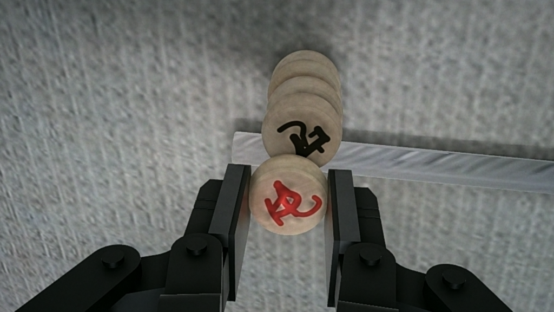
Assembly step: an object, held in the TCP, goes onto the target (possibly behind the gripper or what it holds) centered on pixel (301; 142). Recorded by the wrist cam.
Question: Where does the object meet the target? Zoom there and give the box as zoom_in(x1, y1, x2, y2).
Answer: zoom_in(180, 40, 420, 280)
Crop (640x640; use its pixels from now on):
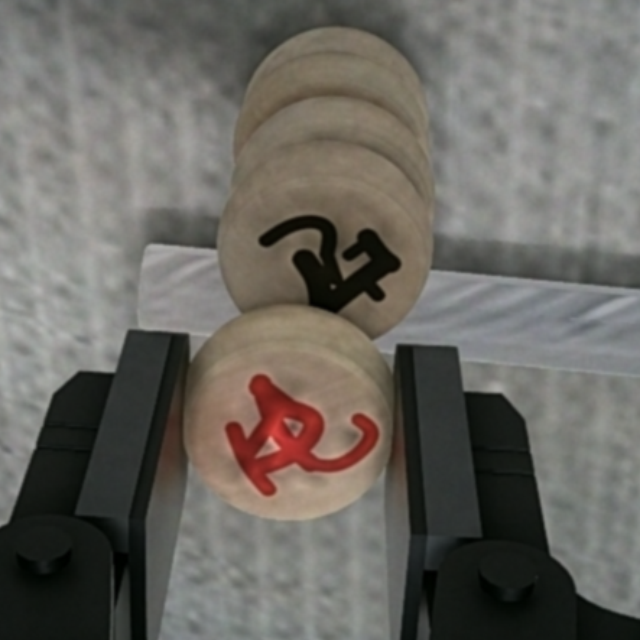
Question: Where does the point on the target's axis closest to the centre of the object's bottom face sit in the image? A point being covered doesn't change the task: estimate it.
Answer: (321, 289)
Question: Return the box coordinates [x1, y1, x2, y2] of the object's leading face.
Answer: [190, 298, 391, 471]
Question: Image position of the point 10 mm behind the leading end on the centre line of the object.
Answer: (287, 433)
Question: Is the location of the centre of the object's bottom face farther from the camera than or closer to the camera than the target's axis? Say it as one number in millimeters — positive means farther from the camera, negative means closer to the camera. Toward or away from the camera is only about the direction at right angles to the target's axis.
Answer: 14
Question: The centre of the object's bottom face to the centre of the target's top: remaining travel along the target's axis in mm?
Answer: 4 mm
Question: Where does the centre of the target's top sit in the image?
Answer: (323, 272)
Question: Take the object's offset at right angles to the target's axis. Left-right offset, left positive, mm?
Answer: 3 mm
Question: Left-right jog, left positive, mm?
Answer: -3 mm
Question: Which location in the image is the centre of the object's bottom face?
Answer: (290, 387)
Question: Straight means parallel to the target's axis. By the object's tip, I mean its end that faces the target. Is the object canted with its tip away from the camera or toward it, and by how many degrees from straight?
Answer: Tip away from the camera, 5°
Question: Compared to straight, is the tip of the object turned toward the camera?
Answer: No
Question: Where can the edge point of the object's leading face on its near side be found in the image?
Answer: (297, 298)
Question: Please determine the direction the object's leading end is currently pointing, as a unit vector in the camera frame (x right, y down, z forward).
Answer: [0.06, -0.47, 0.88]
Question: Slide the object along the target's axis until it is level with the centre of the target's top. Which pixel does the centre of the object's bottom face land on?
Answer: (292, 369)
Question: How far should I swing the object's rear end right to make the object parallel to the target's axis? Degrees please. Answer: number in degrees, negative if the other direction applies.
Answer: 0
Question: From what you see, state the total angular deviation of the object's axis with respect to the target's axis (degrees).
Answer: 5
